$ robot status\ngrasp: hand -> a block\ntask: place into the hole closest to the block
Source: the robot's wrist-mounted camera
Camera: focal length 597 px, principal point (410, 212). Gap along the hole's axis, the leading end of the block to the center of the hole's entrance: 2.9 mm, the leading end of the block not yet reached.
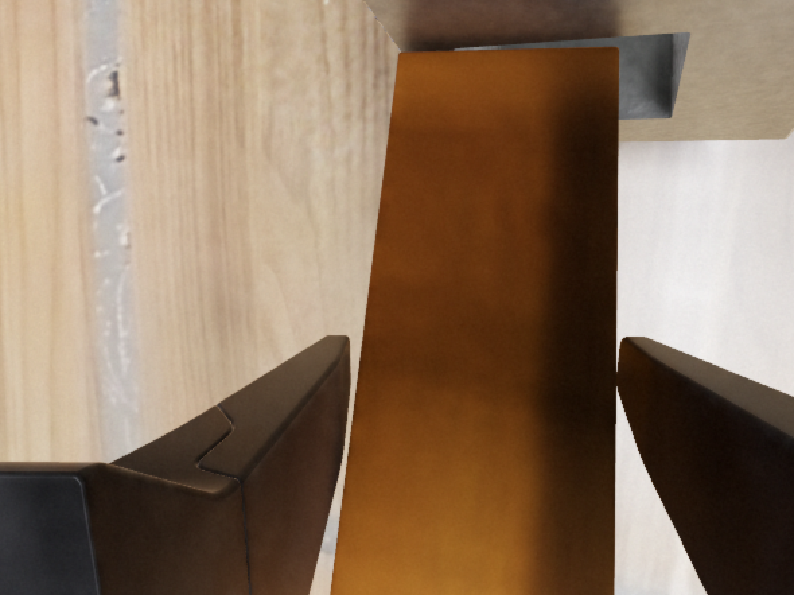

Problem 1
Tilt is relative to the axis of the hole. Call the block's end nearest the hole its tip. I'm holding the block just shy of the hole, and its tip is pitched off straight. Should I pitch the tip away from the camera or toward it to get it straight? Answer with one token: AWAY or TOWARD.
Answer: TOWARD

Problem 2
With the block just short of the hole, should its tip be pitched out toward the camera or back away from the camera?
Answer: Out toward the camera
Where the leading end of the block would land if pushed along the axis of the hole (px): (511, 85)
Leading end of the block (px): (510, 98)
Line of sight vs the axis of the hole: 66.3°

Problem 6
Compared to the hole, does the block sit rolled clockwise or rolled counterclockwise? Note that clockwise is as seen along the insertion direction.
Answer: Clockwise

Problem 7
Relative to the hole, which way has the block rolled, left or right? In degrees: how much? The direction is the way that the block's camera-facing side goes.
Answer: 6.1° right

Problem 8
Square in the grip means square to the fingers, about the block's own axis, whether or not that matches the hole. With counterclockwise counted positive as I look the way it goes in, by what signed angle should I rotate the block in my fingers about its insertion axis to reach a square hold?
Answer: -12.2°
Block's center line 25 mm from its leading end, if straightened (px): (502, 213)

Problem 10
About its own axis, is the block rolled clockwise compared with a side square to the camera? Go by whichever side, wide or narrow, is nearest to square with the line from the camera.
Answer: No
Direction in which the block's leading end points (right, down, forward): [0.11, -0.95, 0.28]
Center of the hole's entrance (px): (572, 86)
